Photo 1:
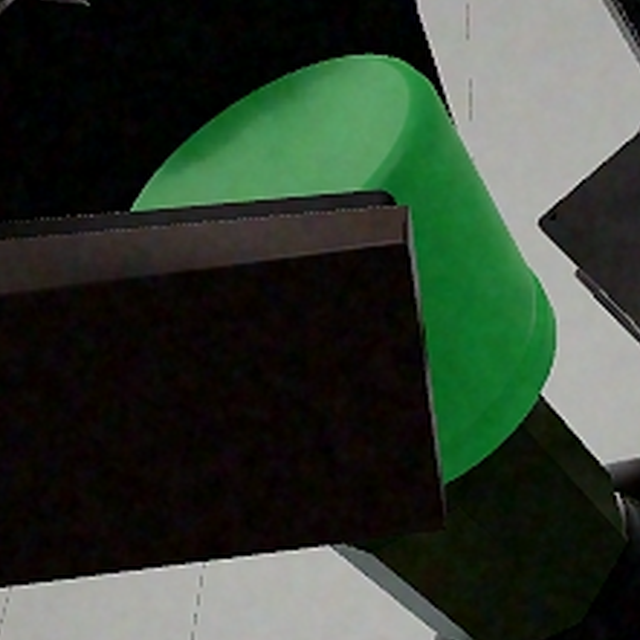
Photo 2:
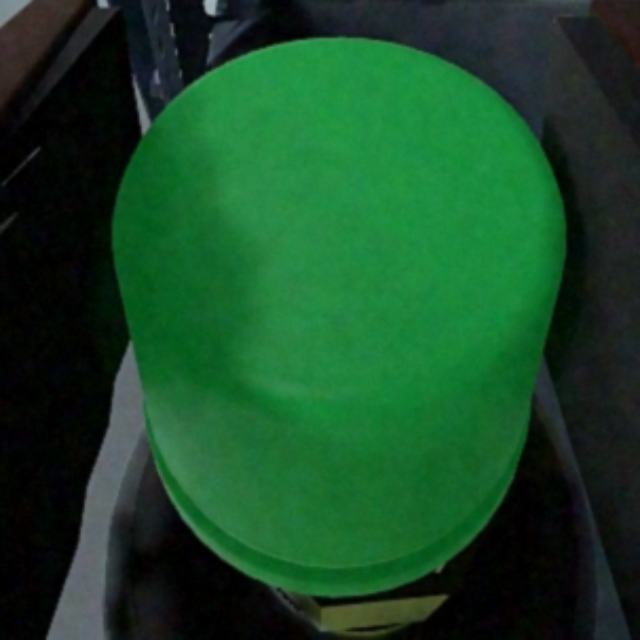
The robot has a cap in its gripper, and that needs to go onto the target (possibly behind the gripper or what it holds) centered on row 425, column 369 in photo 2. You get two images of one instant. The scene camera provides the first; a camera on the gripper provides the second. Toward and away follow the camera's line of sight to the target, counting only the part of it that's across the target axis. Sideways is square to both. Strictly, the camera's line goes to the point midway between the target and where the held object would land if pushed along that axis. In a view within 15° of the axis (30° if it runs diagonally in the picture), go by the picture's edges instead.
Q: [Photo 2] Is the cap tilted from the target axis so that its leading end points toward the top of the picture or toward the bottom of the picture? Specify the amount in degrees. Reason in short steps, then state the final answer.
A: Leading end at (337, 375)
20 mm back along its center line: (339, 228)
If it were straight, that would be at (342, 277)
The difference has a component of 50.8 px toward the top of the picture
At about 14.78 px/mm, that's 50.8 / 14.78 = 3.4 mm
Its back end leans asin(3.4 / 20) = 10° that way, so its leading end points toward the bottom of the picture
=> down, 10°

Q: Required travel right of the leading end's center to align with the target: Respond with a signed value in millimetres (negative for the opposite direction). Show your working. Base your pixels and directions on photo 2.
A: Leading end at (337, 375), target at (369, 425)
Gap along the axis ≈ 4.1 mm
Pushed straight on, it lands at (336, 390)
Its miss has a component of 32.7 px left
Scale that way ≈ 11.96 px/mm
Offset = 32.7 / 11.96 = 2.7 mm
=> 2.7

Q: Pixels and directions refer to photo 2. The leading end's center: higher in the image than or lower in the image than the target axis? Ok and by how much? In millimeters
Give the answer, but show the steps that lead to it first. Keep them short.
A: Leading end at (337, 375), target at (369, 425)
Gap along the axis ≈ 4.1 mm
Pushed straight on, it lands at (336, 390)
Its miss has a component of 35.0 px toward the top of the picture
Scale that way ≈ 12.99 px/mm
Offset = 35.0 / 12.99 = 2.7 mm
=> higher, 2.7 mm

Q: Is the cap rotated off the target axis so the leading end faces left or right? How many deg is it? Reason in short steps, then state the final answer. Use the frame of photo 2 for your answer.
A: Leading end at (337, 375)
20 mm back along its center line: (339, 228)
If it were straight, that would be at (342, 277)
The difference has a component of 3.1 px left
At about 15.33 px/mm, that's 3.1 / 15.33 = 0.2 mm
Its back end leans asin(0.2 / 20) = 1° that way, so its leading end points right
=> right, 1°

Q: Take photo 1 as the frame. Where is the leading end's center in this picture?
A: (404, 382)

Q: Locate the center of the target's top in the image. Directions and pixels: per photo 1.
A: (406, 440)

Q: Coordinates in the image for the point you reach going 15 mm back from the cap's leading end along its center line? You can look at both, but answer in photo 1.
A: (326, 261)

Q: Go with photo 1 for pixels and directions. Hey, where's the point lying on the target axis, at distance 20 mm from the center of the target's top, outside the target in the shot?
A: (267, 303)

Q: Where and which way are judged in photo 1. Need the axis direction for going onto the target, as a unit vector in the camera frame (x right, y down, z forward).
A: [0.57, 0.51, 0.64]

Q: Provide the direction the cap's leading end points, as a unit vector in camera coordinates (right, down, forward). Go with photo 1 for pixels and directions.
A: [0.42, 0.57, 0.70]

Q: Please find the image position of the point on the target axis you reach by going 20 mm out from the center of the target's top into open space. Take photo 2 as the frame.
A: (382, 343)

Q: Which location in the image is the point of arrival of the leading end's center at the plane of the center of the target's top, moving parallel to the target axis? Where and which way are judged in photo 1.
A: (429, 408)
